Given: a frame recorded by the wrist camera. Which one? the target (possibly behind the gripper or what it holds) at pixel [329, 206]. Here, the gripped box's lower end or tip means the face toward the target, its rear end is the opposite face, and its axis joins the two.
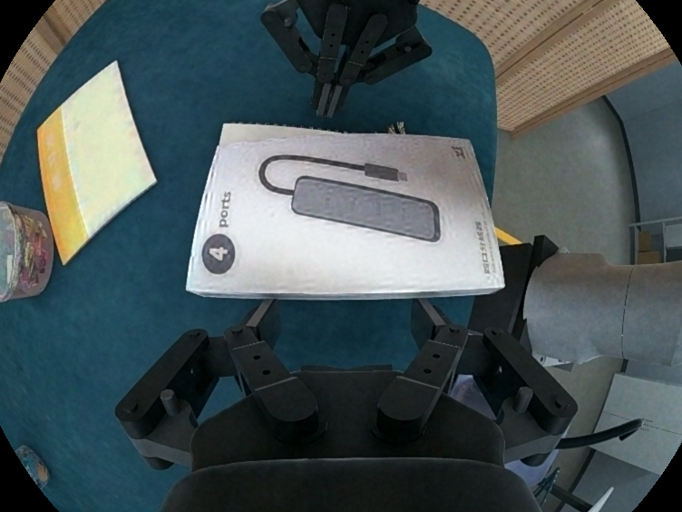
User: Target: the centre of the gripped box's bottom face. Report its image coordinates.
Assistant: (347, 216)

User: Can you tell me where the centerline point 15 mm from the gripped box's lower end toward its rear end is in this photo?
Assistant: (346, 205)

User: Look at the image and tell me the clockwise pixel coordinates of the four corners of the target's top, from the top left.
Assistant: (223, 123), (430, 150), (432, 293), (203, 287)

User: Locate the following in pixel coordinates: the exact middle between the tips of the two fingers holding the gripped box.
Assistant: (345, 312)

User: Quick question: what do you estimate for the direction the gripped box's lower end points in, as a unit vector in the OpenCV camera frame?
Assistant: [0.02, 0.32, 0.95]

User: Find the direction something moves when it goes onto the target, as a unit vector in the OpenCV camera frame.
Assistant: [-0.25, 0.06, 0.97]

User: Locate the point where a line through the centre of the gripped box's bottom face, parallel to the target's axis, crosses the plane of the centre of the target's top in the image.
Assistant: (331, 228)

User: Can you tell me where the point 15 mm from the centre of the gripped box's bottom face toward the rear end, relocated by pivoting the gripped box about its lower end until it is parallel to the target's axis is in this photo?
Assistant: (353, 211)

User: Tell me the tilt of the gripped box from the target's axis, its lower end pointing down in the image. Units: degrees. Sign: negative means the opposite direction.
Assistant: +15

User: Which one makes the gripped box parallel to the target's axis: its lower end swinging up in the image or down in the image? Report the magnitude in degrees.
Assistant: 15° up

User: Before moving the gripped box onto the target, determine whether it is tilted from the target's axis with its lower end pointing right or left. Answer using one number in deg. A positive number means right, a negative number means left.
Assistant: +15

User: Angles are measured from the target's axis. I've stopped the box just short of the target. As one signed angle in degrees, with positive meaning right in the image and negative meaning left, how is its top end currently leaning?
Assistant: -15°

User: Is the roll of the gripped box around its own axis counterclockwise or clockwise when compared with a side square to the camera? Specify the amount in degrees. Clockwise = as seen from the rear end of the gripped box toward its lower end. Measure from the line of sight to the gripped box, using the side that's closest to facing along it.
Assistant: 1° clockwise

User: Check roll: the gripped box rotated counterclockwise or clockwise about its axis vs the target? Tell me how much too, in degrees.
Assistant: 1° counterclockwise

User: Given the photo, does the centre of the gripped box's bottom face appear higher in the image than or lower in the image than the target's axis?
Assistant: Lower

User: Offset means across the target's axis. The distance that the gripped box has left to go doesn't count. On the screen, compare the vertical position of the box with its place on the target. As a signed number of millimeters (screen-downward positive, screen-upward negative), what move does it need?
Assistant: -19.7 mm
